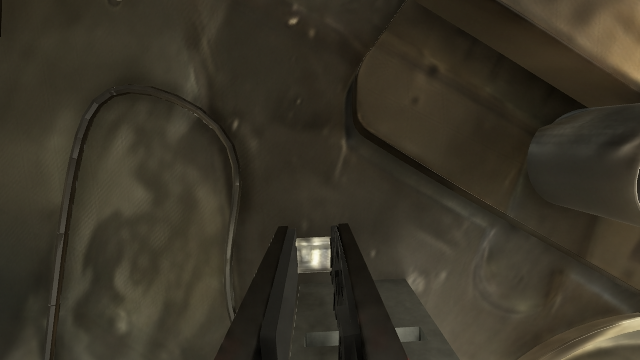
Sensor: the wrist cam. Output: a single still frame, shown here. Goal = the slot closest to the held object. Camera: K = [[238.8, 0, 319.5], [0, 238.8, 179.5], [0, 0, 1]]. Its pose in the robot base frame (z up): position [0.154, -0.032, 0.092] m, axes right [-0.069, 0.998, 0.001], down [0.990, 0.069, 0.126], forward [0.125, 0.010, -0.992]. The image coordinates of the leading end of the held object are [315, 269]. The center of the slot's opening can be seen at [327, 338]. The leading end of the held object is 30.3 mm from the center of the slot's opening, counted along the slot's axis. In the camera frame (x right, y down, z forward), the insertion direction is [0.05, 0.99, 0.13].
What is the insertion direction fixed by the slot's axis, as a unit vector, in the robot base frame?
[0.99, 0.12, 0.00]
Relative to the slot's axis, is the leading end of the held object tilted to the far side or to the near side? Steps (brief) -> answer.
If it were straight, the held object would be seen about 62° from end-on
It's seen about 56° from end-on
Its back end leans 62 - 56 = 6° to the near side, so its leading end points to the far side
Answer: far side
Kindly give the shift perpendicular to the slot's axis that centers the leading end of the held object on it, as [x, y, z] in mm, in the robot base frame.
[-0.4, 3.2, -0.5]
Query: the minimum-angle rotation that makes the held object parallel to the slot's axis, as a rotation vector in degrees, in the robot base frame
[1, -7, 1]
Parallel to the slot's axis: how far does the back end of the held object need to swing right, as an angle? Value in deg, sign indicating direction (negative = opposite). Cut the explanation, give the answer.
-1
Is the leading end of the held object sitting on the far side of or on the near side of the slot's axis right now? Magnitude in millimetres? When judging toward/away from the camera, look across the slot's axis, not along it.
0.4 mm to the near side
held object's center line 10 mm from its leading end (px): [313, 246]
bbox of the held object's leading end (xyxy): [294, 265, 335, 274]
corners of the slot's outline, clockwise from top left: [304, 332], [348, 330], [351, 344], [303, 347]
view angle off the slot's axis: 49°
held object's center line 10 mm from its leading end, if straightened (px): [313, 245]
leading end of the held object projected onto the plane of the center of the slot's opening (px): [319, 339]
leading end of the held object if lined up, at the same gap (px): [323, 268]
